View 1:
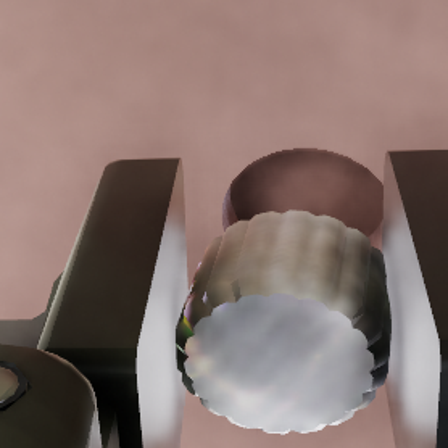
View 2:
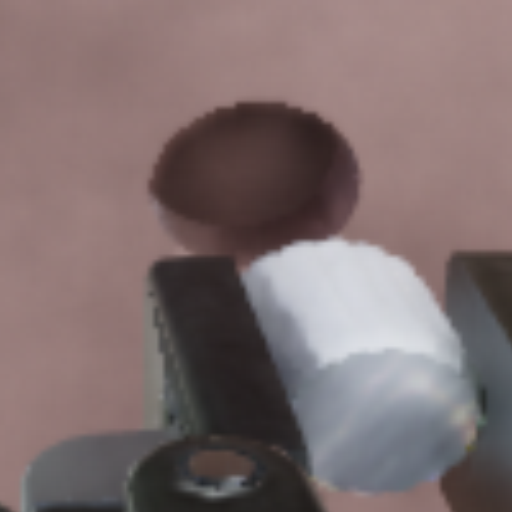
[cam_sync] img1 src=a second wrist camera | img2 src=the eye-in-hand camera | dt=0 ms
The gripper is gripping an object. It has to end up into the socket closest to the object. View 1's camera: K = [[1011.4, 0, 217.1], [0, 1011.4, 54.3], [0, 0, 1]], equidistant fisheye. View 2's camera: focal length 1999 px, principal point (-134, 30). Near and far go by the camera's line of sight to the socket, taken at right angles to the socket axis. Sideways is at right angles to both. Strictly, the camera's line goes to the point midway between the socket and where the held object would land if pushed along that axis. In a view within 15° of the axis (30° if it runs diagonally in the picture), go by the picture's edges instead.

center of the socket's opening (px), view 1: (307, 218)
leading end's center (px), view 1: (294, 288)
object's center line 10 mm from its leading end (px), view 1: (287, 334)
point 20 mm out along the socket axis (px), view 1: (302, 284)
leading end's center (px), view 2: (323, 324)
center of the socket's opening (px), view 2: (255, 187)
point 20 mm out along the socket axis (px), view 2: (304, 279)
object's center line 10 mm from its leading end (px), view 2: (356, 382)
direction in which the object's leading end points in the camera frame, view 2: [-0.05, -0.33, 0.94]
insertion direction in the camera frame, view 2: [-0.03, -0.33, 0.94]
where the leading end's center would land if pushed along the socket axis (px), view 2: (260, 204)
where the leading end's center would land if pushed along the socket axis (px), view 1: (302, 203)
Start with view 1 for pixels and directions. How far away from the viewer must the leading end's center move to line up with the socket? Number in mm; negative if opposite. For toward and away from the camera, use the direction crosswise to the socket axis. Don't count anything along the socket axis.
1.8
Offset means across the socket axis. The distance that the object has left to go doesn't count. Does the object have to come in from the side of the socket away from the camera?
No
